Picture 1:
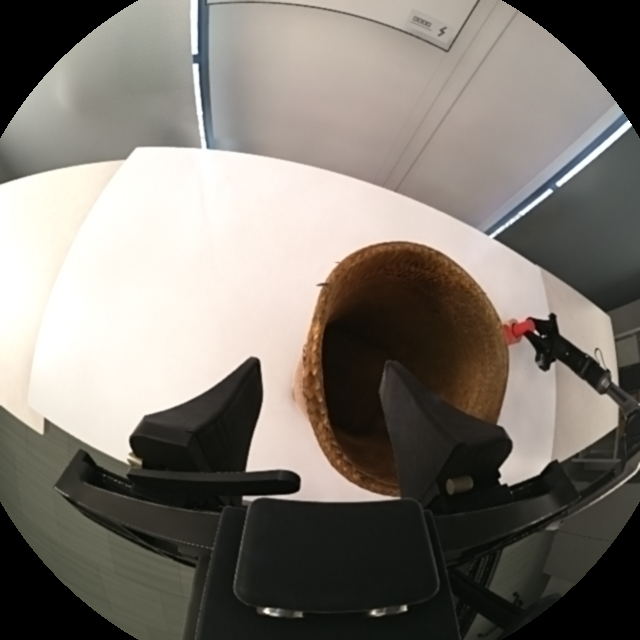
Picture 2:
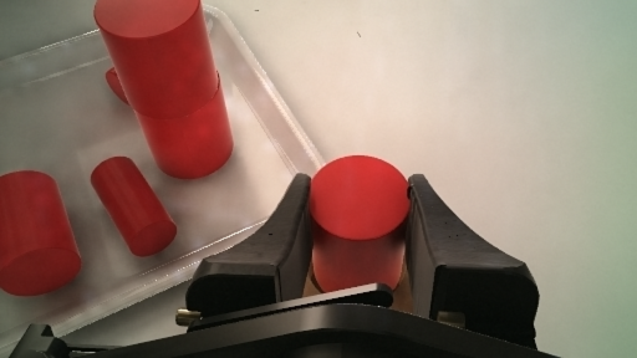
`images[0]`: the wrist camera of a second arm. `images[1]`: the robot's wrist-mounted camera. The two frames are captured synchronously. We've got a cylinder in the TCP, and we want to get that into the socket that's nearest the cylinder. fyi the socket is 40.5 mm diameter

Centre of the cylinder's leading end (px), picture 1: (517, 330)
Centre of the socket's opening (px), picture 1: (515, 330)
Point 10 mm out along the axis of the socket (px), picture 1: (518, 329)
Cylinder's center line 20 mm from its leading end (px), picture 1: (522, 328)
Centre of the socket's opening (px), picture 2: (355, 260)
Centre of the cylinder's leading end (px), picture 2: (357, 265)
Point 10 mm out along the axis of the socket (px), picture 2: (356, 247)
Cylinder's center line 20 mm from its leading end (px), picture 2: (357, 239)
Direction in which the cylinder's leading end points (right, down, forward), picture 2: [0.04, 0.60, 0.80]
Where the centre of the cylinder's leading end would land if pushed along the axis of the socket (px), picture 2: (357, 268)
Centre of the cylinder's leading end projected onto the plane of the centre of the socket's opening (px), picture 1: (516, 331)
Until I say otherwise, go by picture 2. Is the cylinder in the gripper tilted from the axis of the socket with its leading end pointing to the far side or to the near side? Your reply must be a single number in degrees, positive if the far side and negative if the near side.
-0.2
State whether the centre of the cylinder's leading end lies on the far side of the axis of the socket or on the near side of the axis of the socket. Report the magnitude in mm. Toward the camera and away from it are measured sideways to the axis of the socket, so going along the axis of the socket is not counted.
3.6 mm to the near side
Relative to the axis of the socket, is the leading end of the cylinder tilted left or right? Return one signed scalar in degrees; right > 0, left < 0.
1.1
